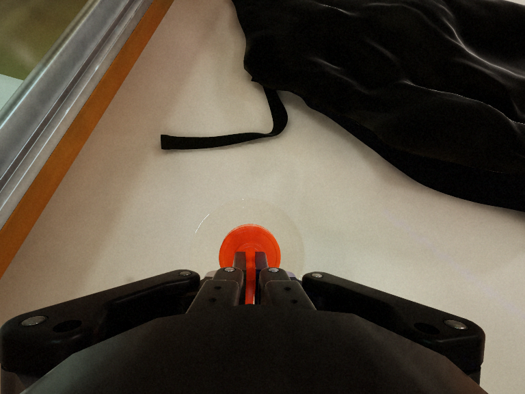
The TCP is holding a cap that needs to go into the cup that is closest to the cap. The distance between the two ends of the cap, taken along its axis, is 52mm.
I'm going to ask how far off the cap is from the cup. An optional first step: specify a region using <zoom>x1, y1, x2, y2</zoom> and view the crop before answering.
<zoom>100, 130, 360, 390</zoom>
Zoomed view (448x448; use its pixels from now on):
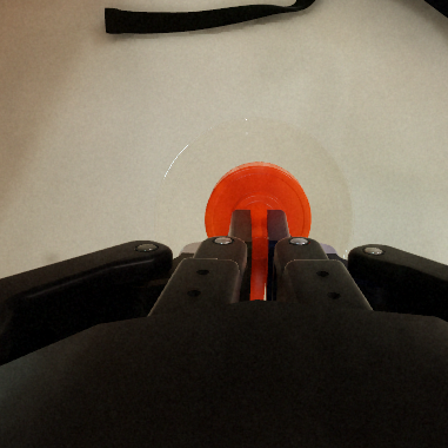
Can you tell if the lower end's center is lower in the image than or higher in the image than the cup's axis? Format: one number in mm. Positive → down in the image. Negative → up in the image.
5
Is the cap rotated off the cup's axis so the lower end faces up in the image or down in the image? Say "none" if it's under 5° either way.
up
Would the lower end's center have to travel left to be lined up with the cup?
yes
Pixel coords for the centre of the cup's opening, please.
(255, 210)
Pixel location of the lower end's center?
(258, 215)
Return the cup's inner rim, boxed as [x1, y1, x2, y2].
[157, 120, 350, 314]
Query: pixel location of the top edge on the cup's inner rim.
(257, 120)
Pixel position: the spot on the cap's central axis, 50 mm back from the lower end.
(259, 249)
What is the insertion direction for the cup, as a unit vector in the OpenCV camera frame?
[-0.05, 0.35, 0.93]
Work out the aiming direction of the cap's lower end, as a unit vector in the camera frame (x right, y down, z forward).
[-0.06, 0.01, 1.00]
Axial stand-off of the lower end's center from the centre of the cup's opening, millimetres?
Can't tell exactly from nearly end-on: roughly 18 to 40 mm. A side view would settle it.
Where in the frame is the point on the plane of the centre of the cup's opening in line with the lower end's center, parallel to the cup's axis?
(257, 223)
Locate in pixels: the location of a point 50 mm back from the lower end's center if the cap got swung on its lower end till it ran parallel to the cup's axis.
(259, 190)
